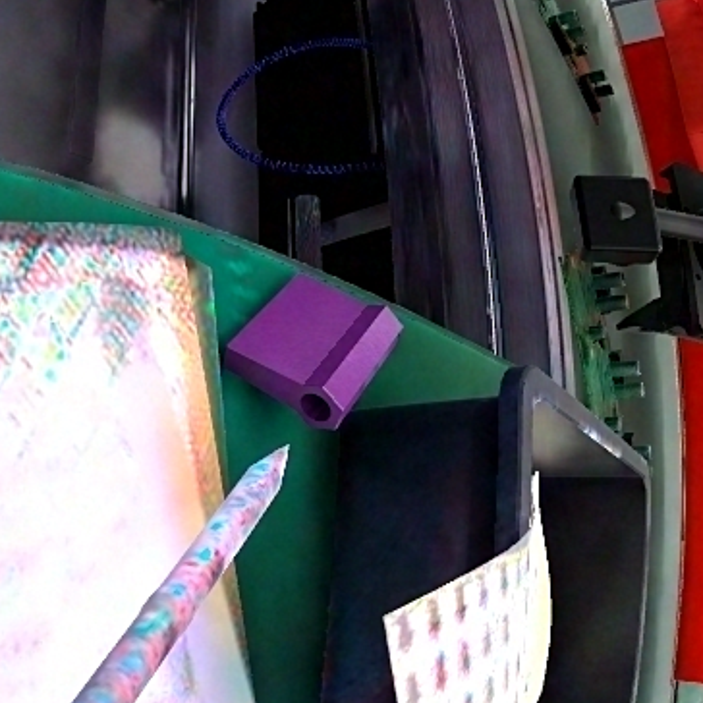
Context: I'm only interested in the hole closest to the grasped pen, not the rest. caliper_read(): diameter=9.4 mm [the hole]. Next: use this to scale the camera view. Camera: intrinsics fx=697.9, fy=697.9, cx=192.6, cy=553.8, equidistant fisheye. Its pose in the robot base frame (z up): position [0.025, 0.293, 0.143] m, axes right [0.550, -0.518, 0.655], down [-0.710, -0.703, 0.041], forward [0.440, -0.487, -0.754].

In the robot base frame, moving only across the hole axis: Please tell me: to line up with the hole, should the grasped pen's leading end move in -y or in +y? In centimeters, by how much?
-y, 0.36 cm

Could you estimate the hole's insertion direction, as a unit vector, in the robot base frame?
[1.00, 0.00, 0.00]

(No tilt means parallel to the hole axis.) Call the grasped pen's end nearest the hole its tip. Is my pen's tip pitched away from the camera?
Yes.

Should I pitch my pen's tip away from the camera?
No.

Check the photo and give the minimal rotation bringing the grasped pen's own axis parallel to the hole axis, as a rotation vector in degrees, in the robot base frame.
[0, -14, 8]

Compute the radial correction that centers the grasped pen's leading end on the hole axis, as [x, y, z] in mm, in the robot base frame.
[0.0, -3.6, -5.9]

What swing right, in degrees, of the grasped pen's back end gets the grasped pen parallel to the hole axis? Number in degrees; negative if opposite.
-1

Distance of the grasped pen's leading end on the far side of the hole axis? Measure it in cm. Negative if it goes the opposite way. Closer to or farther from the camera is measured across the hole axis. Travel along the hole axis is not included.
-0.69

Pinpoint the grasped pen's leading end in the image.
[287, 445]

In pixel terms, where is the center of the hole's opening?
[315, 407]

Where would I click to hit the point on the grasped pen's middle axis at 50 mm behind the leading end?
[200, 569]

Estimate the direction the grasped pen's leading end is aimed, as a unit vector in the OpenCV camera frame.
[0.44, -0.59, 0.67]

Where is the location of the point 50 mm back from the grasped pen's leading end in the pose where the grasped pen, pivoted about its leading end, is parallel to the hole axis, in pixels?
[173, 595]

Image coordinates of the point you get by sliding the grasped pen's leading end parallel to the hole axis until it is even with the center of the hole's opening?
[326, 394]
